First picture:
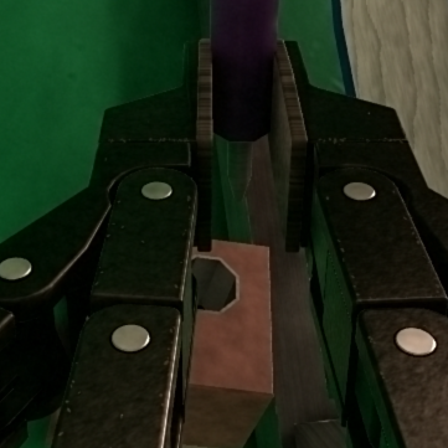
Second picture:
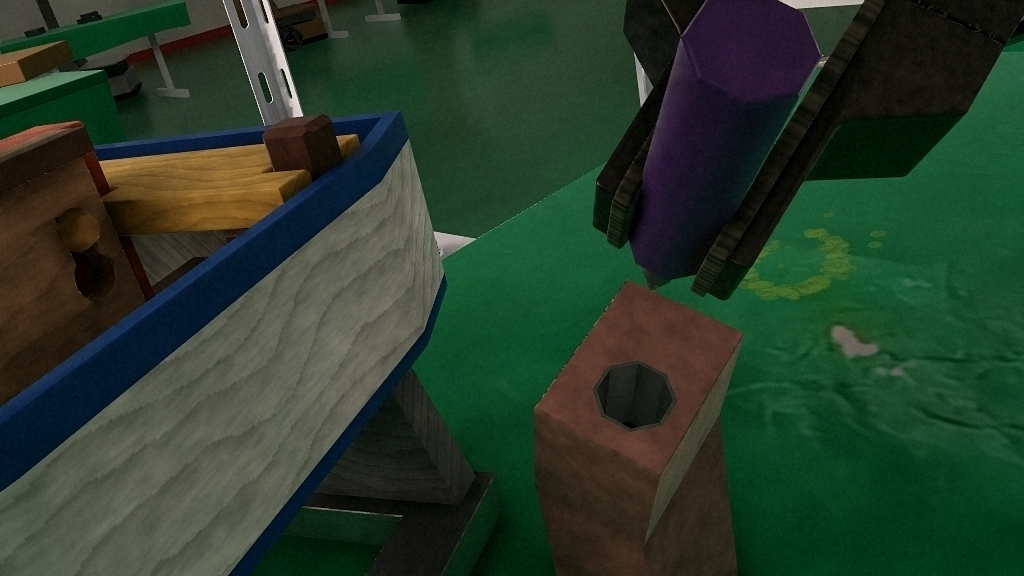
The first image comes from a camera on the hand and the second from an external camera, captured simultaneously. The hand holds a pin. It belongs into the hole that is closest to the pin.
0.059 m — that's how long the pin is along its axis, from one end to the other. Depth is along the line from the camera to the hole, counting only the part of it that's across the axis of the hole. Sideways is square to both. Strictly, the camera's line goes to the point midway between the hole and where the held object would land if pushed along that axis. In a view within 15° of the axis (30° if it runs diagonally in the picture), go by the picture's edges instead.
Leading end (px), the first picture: (238, 199)
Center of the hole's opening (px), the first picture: (207, 283)
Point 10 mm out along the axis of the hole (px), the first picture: (216, 259)
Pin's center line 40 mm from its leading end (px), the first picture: (243, 12)
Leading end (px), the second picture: (652, 285)
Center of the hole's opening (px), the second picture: (634, 395)
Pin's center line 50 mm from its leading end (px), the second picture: (728, 101)
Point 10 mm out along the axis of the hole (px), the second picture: (639, 363)
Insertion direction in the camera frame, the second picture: [0.03, 0.63, 0.78]
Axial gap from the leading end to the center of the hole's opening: 31.5 mm
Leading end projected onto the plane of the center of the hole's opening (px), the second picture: (634, 397)
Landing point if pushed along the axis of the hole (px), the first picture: (206, 282)

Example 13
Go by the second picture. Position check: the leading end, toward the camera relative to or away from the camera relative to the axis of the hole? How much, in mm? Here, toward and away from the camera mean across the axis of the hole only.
Toward, 0.4 mm

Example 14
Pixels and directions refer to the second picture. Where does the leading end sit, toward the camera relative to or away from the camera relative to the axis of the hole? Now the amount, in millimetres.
Toward, 0.4 mm

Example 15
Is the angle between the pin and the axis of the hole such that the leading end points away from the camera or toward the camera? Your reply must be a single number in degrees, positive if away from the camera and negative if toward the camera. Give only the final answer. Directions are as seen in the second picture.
18

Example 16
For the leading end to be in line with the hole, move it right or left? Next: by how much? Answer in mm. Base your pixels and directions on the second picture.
Left, 0.1 mm

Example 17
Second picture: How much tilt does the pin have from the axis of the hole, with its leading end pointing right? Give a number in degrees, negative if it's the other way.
-5

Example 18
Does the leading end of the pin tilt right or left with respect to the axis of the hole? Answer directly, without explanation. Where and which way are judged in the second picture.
Left
